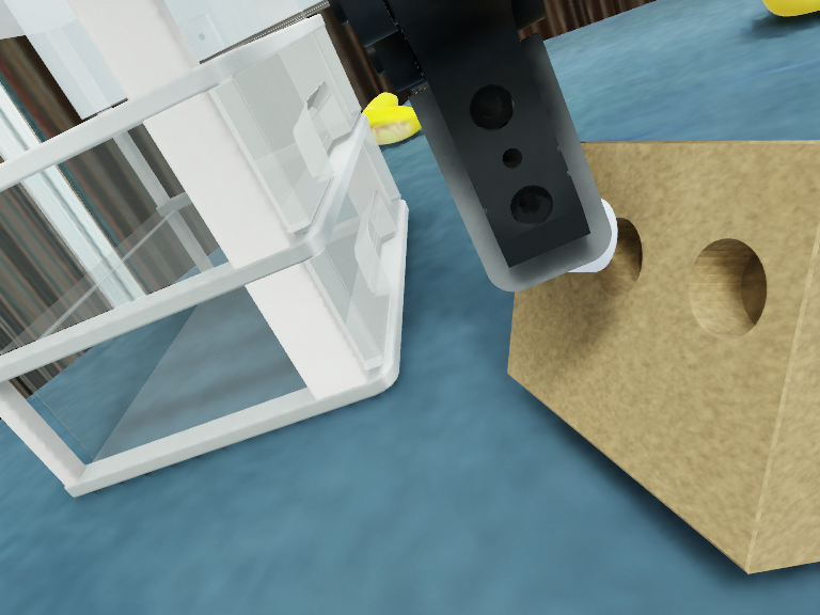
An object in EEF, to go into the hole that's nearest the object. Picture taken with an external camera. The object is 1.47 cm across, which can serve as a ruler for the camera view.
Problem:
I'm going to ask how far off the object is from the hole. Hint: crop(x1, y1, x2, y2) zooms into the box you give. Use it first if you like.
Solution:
crop(520, 150, 710, 340)
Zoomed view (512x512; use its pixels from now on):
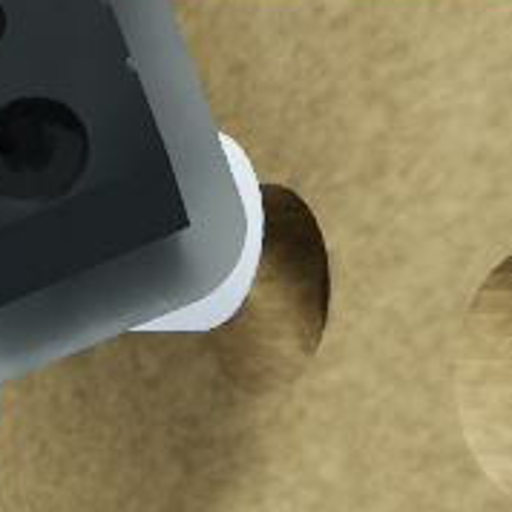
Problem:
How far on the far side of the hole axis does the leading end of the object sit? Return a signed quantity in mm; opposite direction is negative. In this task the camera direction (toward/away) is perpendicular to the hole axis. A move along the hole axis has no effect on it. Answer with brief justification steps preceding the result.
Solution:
Leading end at (207, 230), hole at (261, 290)
Gap along the axis ≈ 6.9 mm
Pushed straight in, it lands at (288, 231)
Its miss has a component of 24.7 px nearer to the camera
Scale that way ≈ 7.99 px/mm
Offset = 24.7 / 7.99 = 3.1 mm
Answer: -3.1
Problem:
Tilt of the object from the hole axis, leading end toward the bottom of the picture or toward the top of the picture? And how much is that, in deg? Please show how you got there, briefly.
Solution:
Leading end at (207, 230)
10 mm back along its center line: (86, 230)
If it were straight, that would be at (87, 229)
The difference has a component of 0.7 px toward the bottom of the picture
At about 13.9 px/mm, that's 0.7 / 13.9 = 0.1 mm
Its back end leans asin(0.1 / 10) = 1° that way, so its leading end points toward the top of the picture
Answer: up, 1°
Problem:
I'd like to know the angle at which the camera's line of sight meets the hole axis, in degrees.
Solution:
55°
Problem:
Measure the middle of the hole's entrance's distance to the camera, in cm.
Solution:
13.5 cm
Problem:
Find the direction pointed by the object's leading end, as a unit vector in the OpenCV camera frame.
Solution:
[0.96, -0.03, 0.27]
